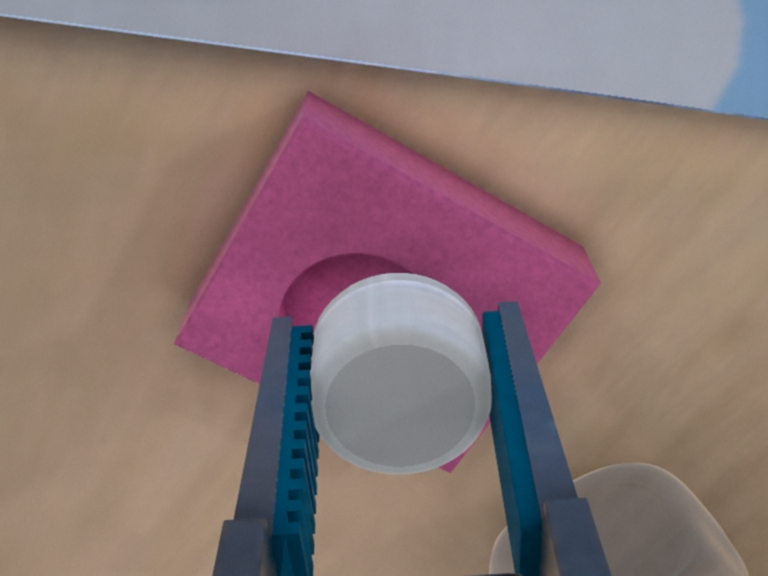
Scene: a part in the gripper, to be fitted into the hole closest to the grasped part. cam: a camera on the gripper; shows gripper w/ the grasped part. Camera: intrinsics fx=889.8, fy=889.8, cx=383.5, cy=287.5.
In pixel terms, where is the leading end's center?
(397, 341)
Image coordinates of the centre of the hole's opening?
(356, 323)
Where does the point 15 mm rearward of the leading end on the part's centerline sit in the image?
(399, 385)
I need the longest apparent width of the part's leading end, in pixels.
163
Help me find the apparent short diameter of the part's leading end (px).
137
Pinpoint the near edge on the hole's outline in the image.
(355, 253)
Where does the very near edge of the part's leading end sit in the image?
(397, 269)
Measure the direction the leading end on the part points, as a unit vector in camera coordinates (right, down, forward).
[-0.01, -0.48, 0.88]
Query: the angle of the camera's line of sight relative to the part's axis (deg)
32
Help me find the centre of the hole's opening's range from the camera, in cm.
19.9 cm
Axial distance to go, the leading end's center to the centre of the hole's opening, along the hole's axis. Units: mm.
24 mm
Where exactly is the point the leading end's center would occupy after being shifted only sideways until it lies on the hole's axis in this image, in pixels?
(355, 383)
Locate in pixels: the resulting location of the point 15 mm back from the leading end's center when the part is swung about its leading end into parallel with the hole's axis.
(399, 384)
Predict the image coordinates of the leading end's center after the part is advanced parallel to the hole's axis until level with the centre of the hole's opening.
(394, 284)
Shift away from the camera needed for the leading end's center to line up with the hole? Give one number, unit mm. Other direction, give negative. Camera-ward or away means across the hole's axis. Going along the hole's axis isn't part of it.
10
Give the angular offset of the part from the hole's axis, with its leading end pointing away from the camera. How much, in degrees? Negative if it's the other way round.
-1
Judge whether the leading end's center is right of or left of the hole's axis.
right
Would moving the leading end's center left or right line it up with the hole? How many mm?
8 mm left
